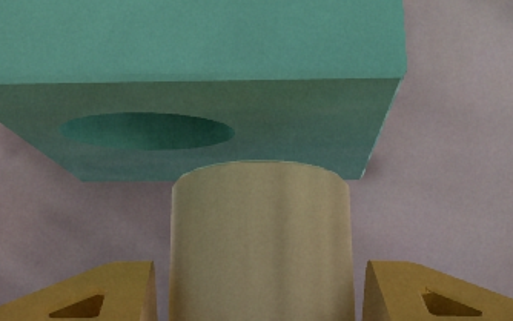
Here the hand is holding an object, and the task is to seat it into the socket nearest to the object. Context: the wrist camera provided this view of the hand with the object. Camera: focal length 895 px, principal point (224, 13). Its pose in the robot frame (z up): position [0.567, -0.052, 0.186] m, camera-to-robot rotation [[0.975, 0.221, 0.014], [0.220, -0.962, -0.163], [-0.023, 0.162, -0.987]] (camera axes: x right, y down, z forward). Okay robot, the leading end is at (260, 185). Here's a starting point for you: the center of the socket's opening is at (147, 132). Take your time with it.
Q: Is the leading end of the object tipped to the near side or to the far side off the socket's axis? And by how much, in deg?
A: Far side, 7°
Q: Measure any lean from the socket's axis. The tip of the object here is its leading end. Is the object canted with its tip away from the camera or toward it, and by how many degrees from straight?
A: Tip away from the camera, 7°
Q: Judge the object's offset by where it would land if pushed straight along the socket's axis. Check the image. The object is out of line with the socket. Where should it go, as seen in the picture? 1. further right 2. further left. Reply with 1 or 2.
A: 2
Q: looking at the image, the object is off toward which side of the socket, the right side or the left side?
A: the right side
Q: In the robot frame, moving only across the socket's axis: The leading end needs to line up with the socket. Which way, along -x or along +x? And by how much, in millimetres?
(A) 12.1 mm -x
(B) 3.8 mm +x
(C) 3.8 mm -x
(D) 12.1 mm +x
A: A
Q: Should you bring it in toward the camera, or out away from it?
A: Out away from it
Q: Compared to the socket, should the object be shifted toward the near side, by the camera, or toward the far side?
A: Toward the far side, 3.4 mm.
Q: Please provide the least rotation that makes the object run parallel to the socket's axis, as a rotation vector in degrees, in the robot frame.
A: [7, 2, 0]
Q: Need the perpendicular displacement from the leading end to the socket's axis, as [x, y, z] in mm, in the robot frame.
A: [-12.1, -4.2, -2.5]
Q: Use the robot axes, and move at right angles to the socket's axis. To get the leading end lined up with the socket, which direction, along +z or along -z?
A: -z
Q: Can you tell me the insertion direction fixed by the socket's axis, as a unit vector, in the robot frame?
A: [-0.20, 0.85, -0.49]
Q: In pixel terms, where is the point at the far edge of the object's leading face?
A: (255, 207)
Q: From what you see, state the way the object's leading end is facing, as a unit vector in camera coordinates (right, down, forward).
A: [0.01, -0.89, 0.45]
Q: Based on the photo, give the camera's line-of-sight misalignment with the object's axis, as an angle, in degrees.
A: 74°
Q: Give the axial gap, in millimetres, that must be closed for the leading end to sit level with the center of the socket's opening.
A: 6.3 mm
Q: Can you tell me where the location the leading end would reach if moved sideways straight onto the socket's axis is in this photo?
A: (145, 189)
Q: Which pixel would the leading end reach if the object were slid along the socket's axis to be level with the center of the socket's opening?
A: (259, 127)
